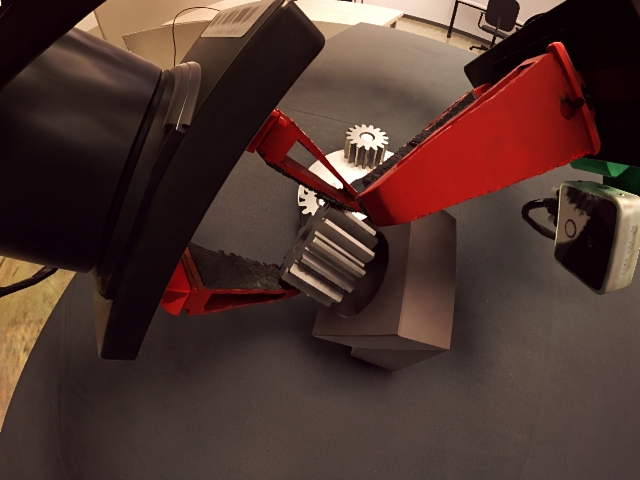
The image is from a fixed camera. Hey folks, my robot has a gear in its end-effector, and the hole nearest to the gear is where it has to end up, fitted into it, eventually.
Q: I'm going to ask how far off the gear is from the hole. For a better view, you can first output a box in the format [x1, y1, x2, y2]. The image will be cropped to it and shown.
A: [260, 190, 410, 340]
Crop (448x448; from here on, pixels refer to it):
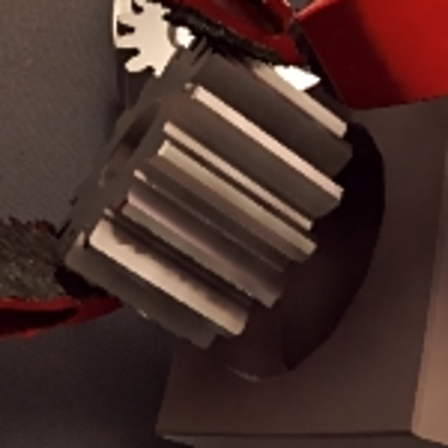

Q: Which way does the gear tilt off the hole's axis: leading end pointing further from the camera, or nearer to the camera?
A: nearer

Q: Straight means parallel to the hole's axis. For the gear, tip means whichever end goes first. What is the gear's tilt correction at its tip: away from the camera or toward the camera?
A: The tip needs 6.5° away from the camera.

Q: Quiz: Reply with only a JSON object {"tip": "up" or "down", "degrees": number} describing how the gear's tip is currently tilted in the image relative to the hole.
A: {"tip": "down", "degrees": 9.6}

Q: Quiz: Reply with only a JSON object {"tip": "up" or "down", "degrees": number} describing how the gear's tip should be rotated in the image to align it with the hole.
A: {"tip": "up", "degrees": 9.6}

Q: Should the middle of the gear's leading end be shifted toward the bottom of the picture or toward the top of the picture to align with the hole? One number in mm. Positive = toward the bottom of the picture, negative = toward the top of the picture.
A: 0.4

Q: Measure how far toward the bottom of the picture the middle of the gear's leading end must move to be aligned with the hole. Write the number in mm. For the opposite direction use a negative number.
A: 0.4
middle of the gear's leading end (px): (261, 230)
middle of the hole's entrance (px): (289, 245)
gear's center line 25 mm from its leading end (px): (130, 142)
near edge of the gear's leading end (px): (316, 250)
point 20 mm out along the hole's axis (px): (184, 198)
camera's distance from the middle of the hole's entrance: 13.4 cm
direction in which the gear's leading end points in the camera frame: [0.80, 0.55, 0.23]
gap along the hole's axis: 6.0 mm
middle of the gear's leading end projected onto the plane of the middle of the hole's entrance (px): (291, 243)
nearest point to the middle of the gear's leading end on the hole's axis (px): (259, 231)
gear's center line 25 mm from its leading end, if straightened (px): (121, 168)
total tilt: 11.6 degrees
